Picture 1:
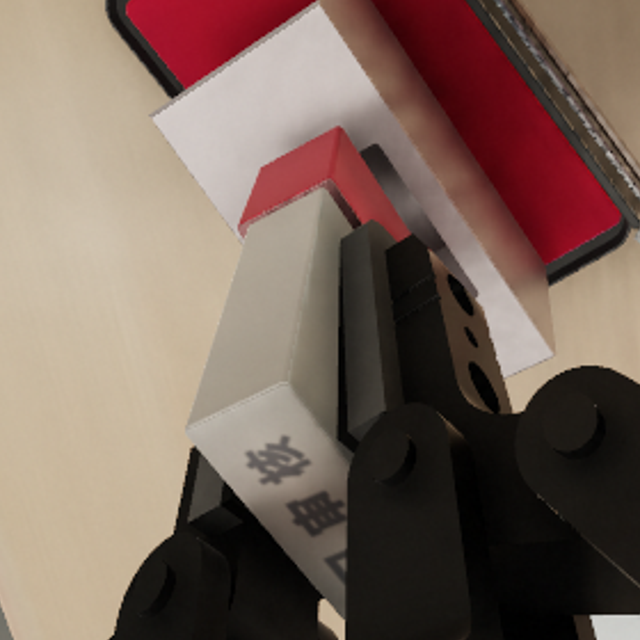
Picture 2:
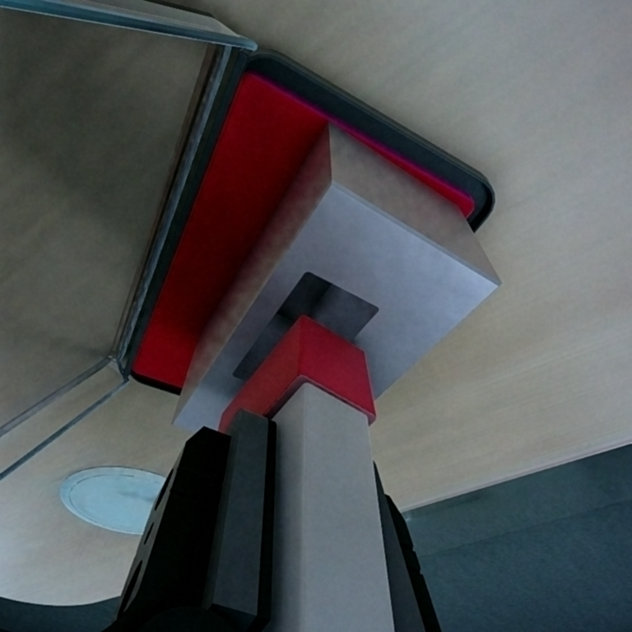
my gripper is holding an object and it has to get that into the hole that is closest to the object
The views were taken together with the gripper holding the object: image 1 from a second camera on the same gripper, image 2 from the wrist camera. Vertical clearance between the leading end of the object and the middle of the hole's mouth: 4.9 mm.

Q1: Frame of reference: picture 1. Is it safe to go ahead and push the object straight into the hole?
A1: No. Swing the object's tail end 9° left, pivoting on its leading end. Twist it 4° counterclockwise, as seen from its tail end. Shift the object 8.8 mm right and 3.4 mm away from the camera. Then push it straight in.
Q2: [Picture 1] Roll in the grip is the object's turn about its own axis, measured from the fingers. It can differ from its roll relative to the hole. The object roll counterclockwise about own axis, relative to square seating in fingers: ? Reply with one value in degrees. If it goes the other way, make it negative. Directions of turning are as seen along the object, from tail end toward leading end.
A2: -7
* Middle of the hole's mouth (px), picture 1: (389, 241)
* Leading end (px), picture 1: (349, 221)
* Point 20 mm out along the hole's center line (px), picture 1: (372, 293)
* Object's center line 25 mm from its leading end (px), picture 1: (340, 299)
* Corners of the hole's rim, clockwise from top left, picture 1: (297, 188), (376, 141), (481, 295), (400, 335)
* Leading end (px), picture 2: (290, 384)
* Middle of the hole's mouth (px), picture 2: (300, 344)
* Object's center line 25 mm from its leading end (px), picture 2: (284, 465)
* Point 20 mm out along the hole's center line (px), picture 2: (297, 410)
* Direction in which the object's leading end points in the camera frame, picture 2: [-0.01, -0.50, 0.87]
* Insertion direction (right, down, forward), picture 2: [0.01, -0.63, 0.77]
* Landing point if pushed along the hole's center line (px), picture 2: (291, 370)
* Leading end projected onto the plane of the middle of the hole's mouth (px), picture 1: (354, 211)
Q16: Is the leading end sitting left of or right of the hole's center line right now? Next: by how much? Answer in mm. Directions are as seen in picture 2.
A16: 2.0 mm left
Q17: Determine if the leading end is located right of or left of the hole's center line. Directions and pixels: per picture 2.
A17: Left
